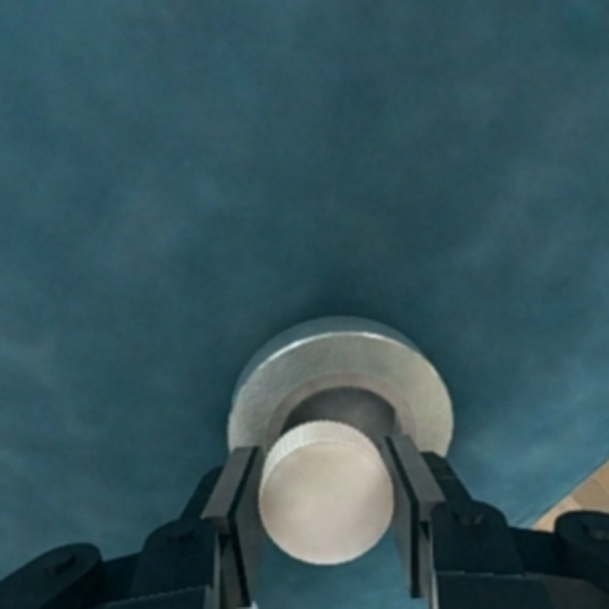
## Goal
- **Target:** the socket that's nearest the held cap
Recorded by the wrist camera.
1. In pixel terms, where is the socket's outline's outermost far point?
(349, 489)
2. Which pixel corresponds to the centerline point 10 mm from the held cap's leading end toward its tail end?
(325, 493)
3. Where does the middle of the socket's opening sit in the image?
(341, 442)
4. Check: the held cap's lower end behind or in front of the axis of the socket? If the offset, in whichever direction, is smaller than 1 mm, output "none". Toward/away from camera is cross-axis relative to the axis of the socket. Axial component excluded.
behind
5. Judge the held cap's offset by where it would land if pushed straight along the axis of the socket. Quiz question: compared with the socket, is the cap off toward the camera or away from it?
Away from it
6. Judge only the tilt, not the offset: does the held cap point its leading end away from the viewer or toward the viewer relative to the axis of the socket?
away
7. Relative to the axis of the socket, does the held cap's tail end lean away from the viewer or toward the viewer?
toward
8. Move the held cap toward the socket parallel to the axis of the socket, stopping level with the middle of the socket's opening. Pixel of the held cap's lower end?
(319, 451)
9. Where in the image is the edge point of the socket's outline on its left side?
(280, 453)
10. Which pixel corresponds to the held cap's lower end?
(323, 479)
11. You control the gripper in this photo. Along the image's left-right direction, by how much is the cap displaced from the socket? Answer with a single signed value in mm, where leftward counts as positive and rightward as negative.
+6.9 mm
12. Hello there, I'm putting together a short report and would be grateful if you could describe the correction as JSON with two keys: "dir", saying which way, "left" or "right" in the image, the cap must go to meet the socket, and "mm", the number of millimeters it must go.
{"dir": "right", "mm": 6.9}
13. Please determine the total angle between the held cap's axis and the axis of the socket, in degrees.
18.1
